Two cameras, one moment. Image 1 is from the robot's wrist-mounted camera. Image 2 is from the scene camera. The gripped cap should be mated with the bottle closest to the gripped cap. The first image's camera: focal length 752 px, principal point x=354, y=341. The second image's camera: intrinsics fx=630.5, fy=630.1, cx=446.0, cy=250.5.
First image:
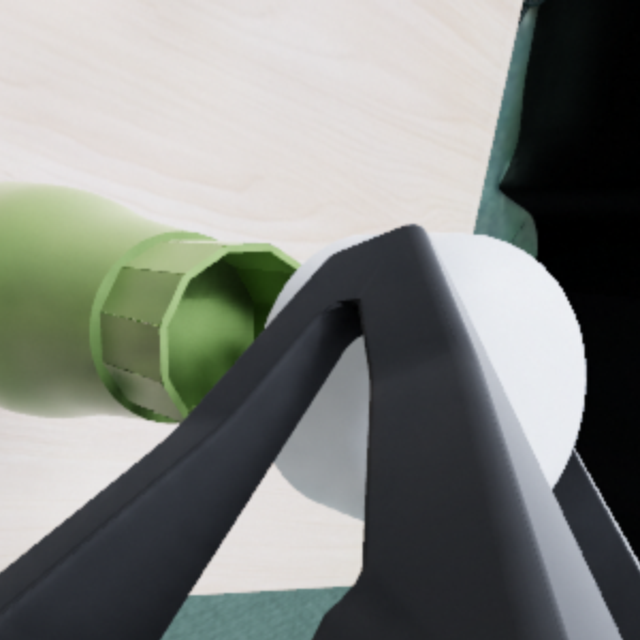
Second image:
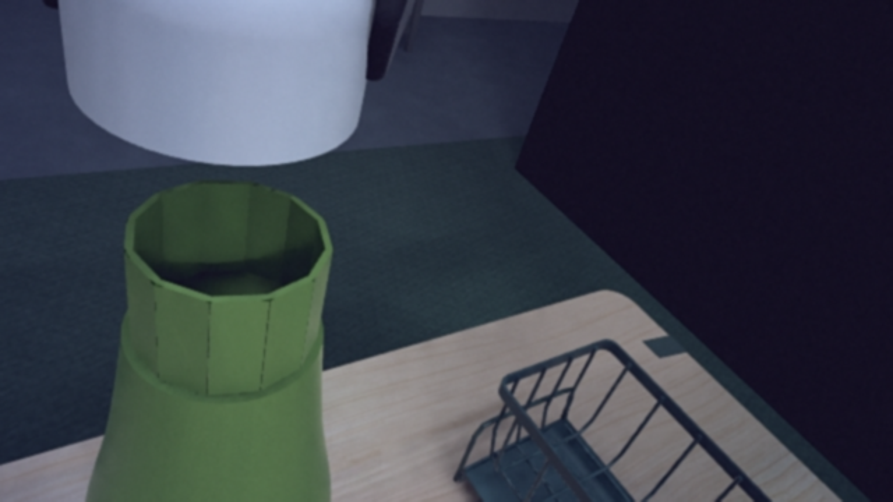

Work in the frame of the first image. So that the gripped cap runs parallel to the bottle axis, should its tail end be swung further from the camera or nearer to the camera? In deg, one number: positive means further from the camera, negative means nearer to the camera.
0
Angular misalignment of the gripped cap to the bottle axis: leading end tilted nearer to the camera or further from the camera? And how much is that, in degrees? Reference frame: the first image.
0°
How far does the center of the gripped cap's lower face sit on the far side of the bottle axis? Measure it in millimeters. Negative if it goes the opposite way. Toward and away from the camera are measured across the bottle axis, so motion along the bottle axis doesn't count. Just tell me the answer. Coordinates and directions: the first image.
+2.5
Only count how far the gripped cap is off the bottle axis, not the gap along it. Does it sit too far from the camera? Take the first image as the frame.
Yes.
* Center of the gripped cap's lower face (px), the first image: x=367, y=372
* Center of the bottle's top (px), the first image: x=251, y=343
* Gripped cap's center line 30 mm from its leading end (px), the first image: x=526, y=404
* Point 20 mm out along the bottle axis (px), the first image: x=318, y=358
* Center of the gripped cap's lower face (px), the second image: x=224, y=90
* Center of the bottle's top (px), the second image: x=233, y=234
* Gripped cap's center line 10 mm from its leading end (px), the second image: x=227, y=30
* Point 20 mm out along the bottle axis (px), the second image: x=238, y=142
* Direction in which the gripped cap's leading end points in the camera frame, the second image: [-0.25, 0.76, 0.61]
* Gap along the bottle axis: 29.6 mm
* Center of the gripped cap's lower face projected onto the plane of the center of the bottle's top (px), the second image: x=219, y=235
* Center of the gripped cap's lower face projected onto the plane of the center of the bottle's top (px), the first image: x=261, y=347
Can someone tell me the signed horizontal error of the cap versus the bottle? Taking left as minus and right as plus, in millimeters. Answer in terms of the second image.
-2.5 mm
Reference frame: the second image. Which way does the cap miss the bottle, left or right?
left
